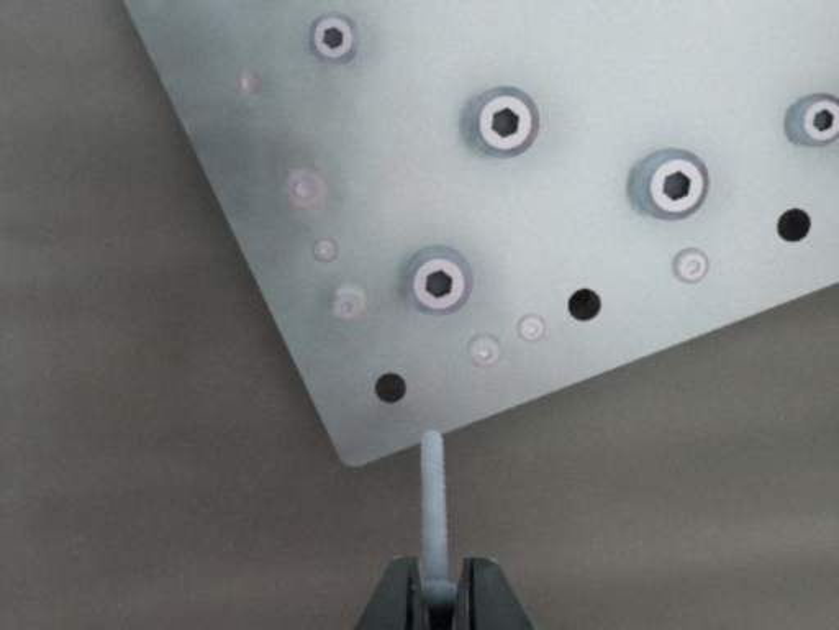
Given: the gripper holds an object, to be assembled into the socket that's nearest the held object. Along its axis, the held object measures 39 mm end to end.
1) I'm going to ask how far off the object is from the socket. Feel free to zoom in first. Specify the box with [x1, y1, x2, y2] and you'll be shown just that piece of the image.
[270, 290, 590, 610]
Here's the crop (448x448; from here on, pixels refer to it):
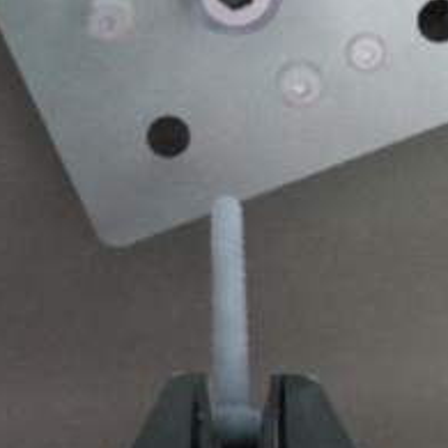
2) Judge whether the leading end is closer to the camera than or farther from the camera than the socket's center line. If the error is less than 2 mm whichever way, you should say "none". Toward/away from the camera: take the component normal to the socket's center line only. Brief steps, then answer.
Leading end at [226, 206], socket at [168, 136]
Gap along the axis ≈ 27.5 mm
Pushed straight in, it lands at [220, 130]
Its miss has a component of 6.0 px closer to the camera
Scale that way ≈ 7.04 px/mm
Offset = 6.0 / 7.04 = 0.9 mm
Final answer: none
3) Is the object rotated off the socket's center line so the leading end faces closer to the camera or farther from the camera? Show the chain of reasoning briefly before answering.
If it were straight, the object would be seen about 22° from end-on
It's seen about 35° from end-on
Its rear end leans 35 - 22 = 13° farther from the camera, so its leading end points closer to the camera
Final answer: closer
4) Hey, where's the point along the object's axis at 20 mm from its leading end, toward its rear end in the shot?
[229, 325]
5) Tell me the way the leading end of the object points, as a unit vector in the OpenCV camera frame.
[0.00, -0.44, 0.90]
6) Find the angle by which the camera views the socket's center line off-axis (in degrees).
18
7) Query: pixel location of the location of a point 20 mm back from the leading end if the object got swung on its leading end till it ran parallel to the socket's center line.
[232, 284]
